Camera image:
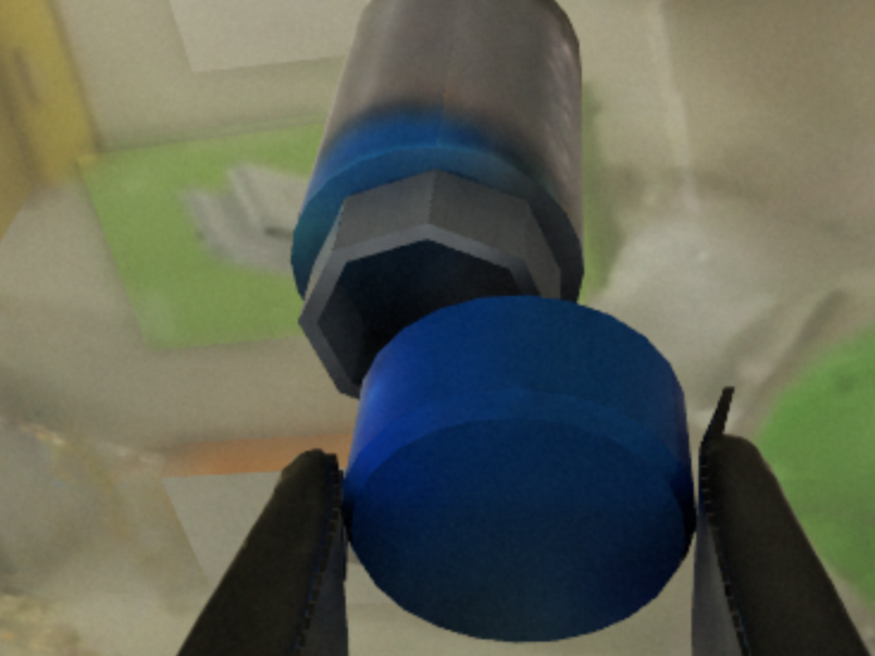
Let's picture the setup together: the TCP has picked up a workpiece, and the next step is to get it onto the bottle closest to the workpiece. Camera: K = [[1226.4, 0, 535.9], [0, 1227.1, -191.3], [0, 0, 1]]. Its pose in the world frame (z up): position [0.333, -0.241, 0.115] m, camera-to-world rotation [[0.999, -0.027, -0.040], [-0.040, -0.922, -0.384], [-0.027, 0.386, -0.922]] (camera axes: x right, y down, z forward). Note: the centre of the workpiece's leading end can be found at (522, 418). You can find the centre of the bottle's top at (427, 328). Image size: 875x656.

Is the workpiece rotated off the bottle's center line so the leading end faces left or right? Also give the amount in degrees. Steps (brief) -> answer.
Leading end at (522, 418)
10 mm back along its center line: (517, 538)
If it were straight, that would be at (517, 536)
The difference has a component of 1.0 px right
At about 13.95 px/mm, that's 1.0 / 13.95 = 0.1 mm
Its back end leans asin(0.1 / 10) = 1° that way, so its leading end points left
So: Left, 1 deg
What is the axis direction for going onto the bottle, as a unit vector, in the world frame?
[0.00, 0.00, -1.00]
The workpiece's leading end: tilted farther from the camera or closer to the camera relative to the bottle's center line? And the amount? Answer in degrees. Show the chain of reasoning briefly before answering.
If it were straight, the workpiece would be seen about 49° from end-on
It's seen about 50° from end-on
Its back end leans 50 - 49 = 1° farther from the camera, so its leading end points closer to the camera
So: Closer, 1 deg
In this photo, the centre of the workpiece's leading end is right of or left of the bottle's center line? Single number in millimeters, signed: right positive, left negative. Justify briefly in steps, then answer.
Leading end at (522, 418), bottle at (427, 328)
Gap along the axis ≈ 3.1 mm
Pushed straight on, it lands at (523, 386)
Its miss has a component of 101.0 px right
Scale that way ≈ 12.41 px/mm
Offset = 101.0 / 12.41 = 8.1 mm
So: 8.1
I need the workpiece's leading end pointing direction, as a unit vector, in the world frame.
[0.00, 0.02, -1.00]
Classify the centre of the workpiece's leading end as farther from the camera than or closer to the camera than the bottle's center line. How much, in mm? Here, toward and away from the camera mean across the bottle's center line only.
Farther, 5.3 mm
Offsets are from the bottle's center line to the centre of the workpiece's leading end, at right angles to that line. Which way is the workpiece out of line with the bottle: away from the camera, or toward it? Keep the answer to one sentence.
It is out of line away from the camera.
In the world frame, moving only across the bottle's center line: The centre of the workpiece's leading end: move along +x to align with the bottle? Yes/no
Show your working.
Move right ≈ -8.1 mm, along [0.99, -0.13, 0.00]
Move farther from the camera ≈ -5.3 mm, along [-0.13, -0.99, 0.00]
x: -8.1 × 0.99 + -5.3 × -0.13 = -7.3 mm
So: No
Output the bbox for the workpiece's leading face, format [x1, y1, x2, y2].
[358, 294, 686, 529]
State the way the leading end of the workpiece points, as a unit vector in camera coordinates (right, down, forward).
[0.02, -0.41, 0.91]
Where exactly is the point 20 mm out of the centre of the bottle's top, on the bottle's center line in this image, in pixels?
(394, 568)
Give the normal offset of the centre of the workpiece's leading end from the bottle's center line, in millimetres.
9.7 mm
